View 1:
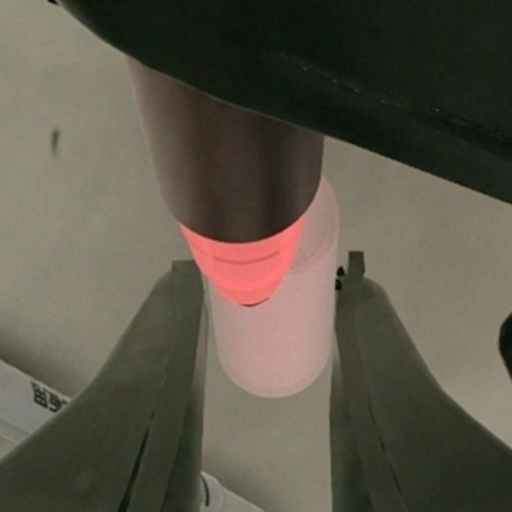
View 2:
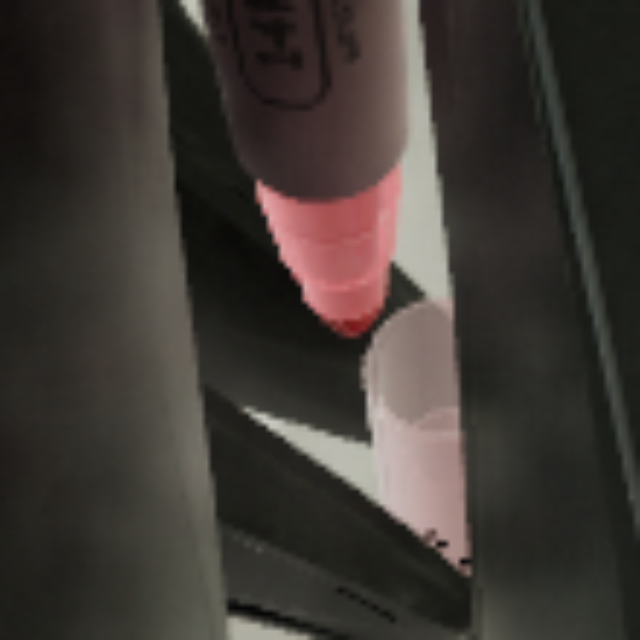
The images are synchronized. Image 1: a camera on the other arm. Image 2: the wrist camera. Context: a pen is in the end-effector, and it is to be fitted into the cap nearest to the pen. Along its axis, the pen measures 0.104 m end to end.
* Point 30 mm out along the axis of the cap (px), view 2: x=435, y=146
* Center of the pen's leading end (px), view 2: x=349, y=327
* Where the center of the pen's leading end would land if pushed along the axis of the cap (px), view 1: x=252, y=298
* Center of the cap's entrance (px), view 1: x=269, y=214
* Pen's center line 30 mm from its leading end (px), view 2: x=314, y=98
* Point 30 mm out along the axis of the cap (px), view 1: x=264, y=48
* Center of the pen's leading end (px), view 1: x=252, y=295
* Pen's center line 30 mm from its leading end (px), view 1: x=241, y=144
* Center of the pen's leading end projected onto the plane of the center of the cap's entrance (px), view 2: x=350, y=333
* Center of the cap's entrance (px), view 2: x=447, y=368

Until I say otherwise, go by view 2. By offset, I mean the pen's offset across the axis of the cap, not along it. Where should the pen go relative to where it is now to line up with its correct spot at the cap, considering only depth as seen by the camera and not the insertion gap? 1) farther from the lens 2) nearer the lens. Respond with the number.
2

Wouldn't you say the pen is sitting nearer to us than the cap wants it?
No
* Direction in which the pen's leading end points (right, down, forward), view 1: [-0.03, 0.43, 0.90]

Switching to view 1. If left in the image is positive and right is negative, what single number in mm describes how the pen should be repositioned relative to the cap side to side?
-1.9 mm
